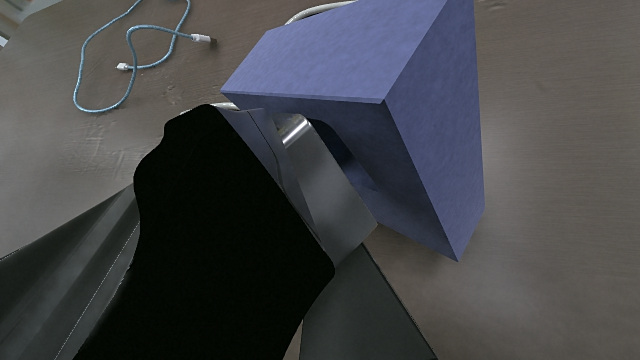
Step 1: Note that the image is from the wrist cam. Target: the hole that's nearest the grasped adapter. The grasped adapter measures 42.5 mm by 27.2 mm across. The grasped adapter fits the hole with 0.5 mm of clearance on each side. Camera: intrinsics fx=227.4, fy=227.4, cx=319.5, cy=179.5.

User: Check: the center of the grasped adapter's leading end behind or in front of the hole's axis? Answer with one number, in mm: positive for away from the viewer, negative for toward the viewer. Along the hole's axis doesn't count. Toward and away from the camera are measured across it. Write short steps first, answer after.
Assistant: Leading end at [326, 168], hole at [331, 155]
Gap along the axis ≈ 7.4 mm
Pushed straight in, it lands at [339, 149]
Its miss has a component of 9.9 px toward the viewer
Scale that way ≈ 0.85 px/mm
Offset = 9.9 / 0.85 = 11.6 mm
So: -11.6

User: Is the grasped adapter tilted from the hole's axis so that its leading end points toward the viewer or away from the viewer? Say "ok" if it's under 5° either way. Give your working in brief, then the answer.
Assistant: If it were straight, the grasped adapter would be seen about 78° from end-on
It's seen about 77° from end-on
Its back end leans 78 - 77 = 1° toward the viewer, so its leading end points away from the viewer
So: ok

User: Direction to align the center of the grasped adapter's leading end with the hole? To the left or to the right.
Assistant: left

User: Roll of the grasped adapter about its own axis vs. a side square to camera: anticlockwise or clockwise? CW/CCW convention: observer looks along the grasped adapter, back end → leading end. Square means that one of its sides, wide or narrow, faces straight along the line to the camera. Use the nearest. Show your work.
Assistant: Across its leading end, its midline runs from [286, 111] to [356, 210]
Square to the camera, that would run from [280, 118] to [372, 218]
So it's rolled about 29° clockwise
So: clockwise

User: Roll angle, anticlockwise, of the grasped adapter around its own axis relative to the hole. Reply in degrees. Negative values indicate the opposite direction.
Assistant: 13
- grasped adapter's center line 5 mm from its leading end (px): [315, 179]
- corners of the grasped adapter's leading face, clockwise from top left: [272, 110], [306, 112], [382, 227], [337, 197]
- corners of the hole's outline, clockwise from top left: [271, 111], [327, 121], [383, 194], [333, 174]
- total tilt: 14°
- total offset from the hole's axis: 11.6 mm
